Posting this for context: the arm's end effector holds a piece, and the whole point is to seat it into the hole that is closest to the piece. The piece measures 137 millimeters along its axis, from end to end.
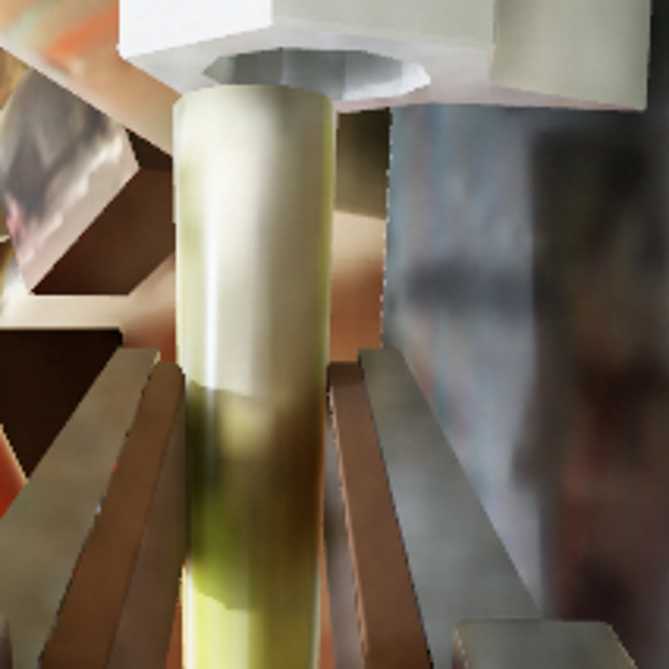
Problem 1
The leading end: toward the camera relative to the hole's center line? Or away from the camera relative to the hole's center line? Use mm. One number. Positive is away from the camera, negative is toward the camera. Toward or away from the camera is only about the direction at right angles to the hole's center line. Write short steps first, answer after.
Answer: Leading end at (255, 106), hole at (316, 77)
Gap along the axis ≈ 2.2 mm
Pushed straight in, it lands at (256, 81)
Its miss has a component of 6.4 px away from the camera
Scale that way ≈ 2.44 px/mm
Offset = 6.4 / 2.44 = 2.6 mm
So: 2.6
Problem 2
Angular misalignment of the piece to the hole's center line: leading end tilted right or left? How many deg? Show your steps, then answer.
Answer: Leading end at (255, 106)
30 mm back along its center line: (252, 448)
If it were straight, that would be at (241, 445)
The difference has a component of 11.6 px right
At about 11.36 px/mm, that's 11.6 / 11.36 = 1.0 mm
Its back end leans asin(1.0 / 30) = 2° that way, so its leading end points left
So: 2 deg left
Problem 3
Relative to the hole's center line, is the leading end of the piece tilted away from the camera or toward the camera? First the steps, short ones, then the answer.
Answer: If it were straight, the piece would be seen about 80° from end-on
It's seen about 77° from end-on
Its back end leans 80 - 77 = 3° toward the camera, so its leading end points away from the camera
So: Away
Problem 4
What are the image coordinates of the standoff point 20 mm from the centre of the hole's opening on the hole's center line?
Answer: (306, 312)
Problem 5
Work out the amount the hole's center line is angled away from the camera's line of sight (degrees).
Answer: 78
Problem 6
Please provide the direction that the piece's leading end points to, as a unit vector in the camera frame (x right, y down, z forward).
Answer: [0.01, -1.00, 0.03]
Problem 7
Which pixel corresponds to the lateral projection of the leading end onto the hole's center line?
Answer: (315, 103)
